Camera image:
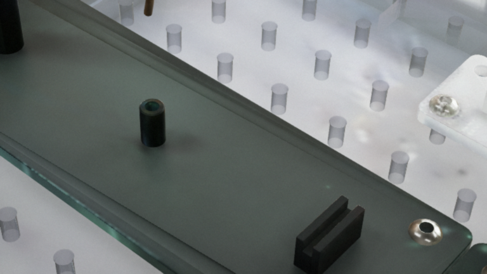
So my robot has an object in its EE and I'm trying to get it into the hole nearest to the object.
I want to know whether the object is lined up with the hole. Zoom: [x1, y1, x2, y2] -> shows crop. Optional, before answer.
[60, 0, 250, 190]
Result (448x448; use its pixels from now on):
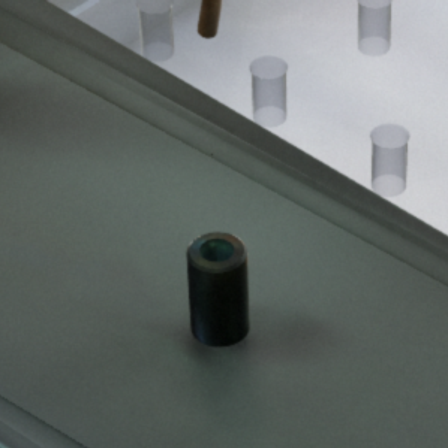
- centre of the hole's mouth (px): [216, 250]
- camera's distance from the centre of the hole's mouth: 31.3 cm
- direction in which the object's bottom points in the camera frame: [-0.19, 0.59, 0.78]
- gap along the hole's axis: 34.4 mm
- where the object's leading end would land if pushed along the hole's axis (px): [216, 241]
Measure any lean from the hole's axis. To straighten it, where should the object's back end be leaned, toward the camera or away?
It should be leaned away from the camera.
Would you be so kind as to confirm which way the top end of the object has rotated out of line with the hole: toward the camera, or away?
Toward
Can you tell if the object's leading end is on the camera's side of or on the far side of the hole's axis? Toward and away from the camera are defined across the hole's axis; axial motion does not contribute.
far side
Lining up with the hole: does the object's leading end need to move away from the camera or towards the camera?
towards
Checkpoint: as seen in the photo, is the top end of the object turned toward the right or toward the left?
right
